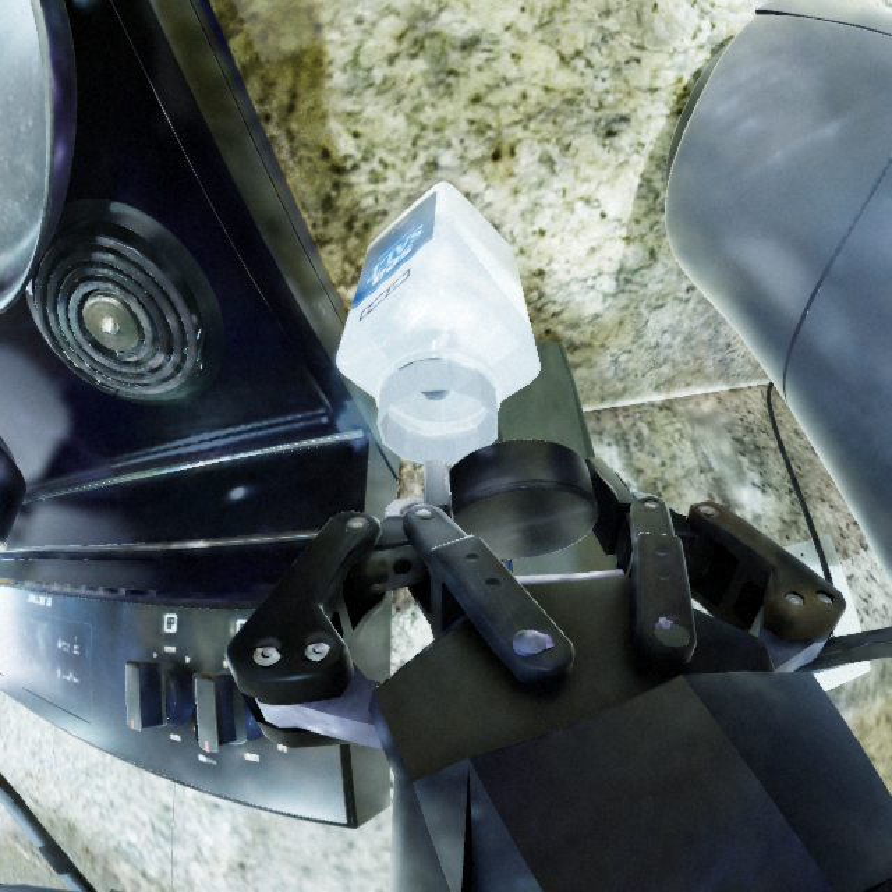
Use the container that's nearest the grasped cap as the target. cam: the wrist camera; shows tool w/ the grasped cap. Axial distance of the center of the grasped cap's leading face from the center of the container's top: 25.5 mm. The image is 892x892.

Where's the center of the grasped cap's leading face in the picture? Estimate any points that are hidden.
(517, 484)
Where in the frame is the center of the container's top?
(438, 430)
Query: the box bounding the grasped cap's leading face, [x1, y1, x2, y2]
[444, 438, 587, 519]
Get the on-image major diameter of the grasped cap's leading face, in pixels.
145 px
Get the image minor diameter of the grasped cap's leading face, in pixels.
80 px
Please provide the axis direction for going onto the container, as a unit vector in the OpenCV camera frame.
[-0.01, -0.78, 0.62]
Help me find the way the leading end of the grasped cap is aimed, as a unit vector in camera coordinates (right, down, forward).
[-0.01, -0.79, 0.61]
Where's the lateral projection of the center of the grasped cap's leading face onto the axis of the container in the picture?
(437, 483)
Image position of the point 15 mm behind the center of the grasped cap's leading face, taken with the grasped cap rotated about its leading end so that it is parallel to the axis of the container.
(521, 519)
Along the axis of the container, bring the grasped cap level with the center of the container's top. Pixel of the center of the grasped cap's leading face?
(510, 432)
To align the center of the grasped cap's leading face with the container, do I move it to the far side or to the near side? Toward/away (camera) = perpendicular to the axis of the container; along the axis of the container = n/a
Near side
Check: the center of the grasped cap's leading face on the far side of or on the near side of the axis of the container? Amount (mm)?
Far side, 4 mm
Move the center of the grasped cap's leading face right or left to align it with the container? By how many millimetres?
Left, 29 mm
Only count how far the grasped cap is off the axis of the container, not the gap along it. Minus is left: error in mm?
29 mm
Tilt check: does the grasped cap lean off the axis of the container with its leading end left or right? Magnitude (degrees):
Left, 0.2 degrees
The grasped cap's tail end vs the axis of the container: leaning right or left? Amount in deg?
Right, 0.2 degrees
